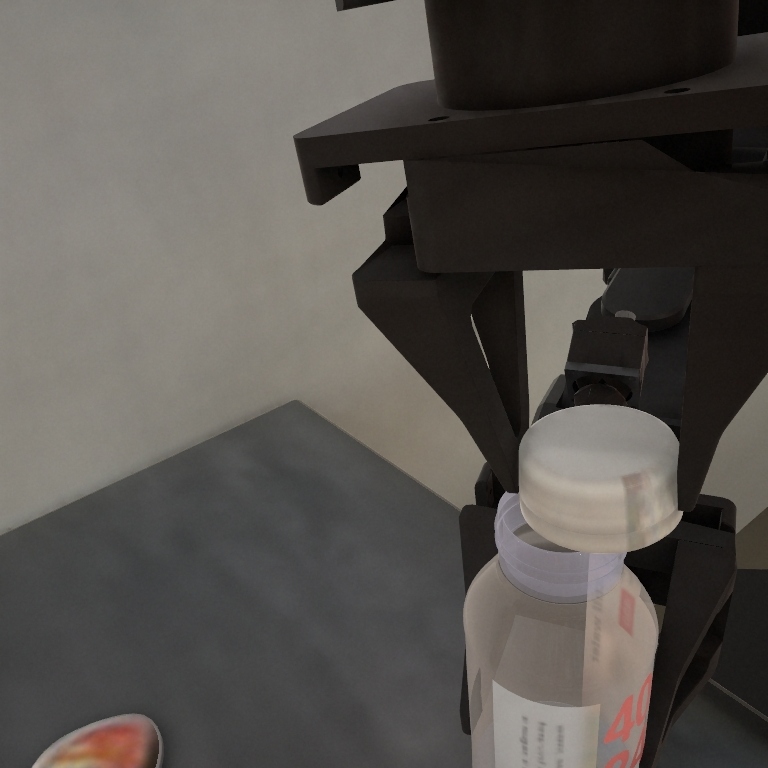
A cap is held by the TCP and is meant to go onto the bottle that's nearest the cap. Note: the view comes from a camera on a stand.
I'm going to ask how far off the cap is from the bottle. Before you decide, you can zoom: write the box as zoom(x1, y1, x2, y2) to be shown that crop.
zoom(378, 340, 768, 730)
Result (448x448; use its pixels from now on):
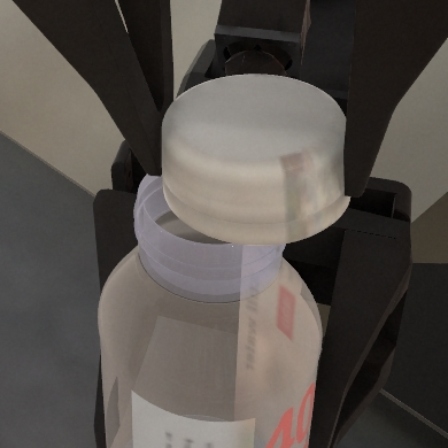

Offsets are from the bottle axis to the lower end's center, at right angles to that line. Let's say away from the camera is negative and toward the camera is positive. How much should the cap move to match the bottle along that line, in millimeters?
-1.9 mm

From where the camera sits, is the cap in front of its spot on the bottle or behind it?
in front

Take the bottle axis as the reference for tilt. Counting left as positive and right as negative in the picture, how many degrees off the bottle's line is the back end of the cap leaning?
4°

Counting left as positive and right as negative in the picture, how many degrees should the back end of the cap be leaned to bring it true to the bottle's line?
-4°

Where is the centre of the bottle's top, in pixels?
[210, 195]

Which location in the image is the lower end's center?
[254, 188]

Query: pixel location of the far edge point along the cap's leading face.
[254, 136]

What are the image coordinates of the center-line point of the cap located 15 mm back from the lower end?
[252, 134]

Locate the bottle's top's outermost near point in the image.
[206, 246]

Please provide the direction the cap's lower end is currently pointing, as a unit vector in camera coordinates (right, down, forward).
[0.17, 0.87, 0.46]

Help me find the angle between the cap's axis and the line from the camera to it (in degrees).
52

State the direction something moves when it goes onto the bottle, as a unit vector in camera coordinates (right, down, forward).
[0.10, 0.86, 0.50]

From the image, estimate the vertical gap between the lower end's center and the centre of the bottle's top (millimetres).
5.0

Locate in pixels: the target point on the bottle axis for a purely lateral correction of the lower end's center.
[210, 179]

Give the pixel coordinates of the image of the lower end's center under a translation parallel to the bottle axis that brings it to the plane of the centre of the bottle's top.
[253, 204]

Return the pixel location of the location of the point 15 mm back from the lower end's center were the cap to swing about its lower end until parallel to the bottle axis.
[257, 136]
